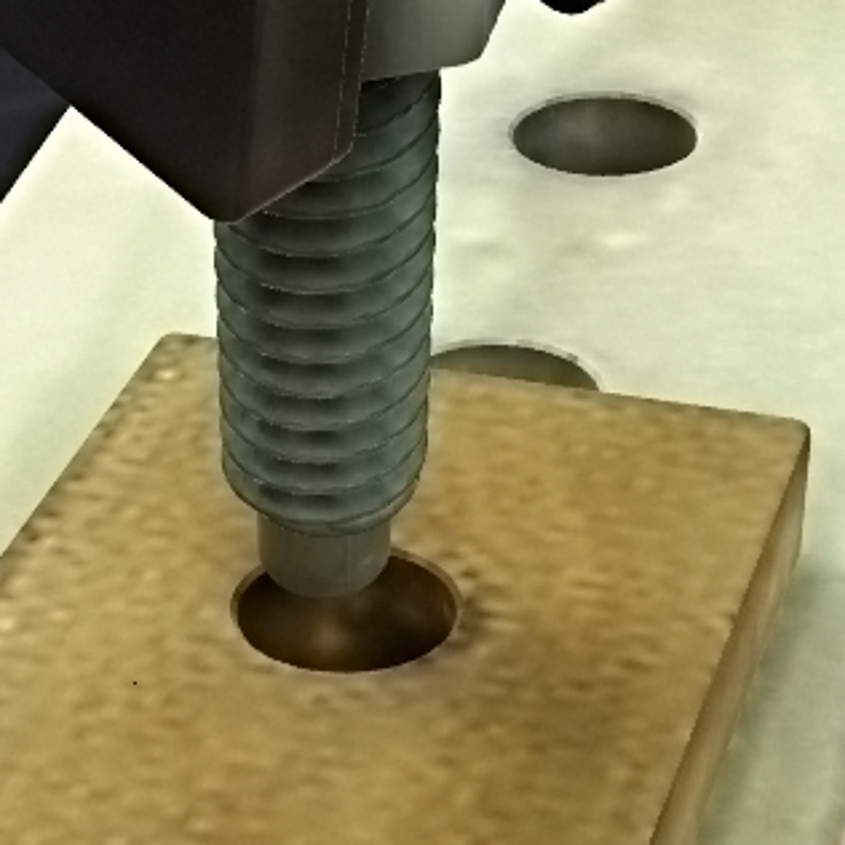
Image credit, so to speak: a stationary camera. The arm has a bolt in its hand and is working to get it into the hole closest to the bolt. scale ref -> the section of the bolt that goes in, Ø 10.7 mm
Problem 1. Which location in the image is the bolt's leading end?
[323, 552]
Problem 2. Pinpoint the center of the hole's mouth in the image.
[346, 605]
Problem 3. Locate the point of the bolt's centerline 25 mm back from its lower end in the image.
[324, 221]
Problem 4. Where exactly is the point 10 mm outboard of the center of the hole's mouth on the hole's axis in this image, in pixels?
[344, 451]
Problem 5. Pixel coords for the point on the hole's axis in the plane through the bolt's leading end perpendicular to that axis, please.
[345, 569]
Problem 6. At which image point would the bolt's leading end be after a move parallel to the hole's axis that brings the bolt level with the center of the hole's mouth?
[324, 589]
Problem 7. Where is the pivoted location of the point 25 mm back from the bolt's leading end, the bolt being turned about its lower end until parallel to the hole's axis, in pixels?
[316, 141]
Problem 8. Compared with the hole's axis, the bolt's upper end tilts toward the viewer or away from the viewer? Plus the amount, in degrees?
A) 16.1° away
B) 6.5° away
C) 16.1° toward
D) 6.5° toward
C
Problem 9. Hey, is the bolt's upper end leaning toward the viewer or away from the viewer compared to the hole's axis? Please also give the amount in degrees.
toward, 16.1°
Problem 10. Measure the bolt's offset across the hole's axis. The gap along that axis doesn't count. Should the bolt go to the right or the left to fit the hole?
It should go to the right.
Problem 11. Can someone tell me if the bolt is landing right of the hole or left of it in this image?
It's landing left of it.
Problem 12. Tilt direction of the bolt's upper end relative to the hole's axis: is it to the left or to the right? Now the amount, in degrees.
right, 0.8°
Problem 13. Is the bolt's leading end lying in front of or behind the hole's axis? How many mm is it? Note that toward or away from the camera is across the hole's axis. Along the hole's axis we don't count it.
behind, 1.7 mm
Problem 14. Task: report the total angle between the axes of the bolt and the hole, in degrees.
16.2°
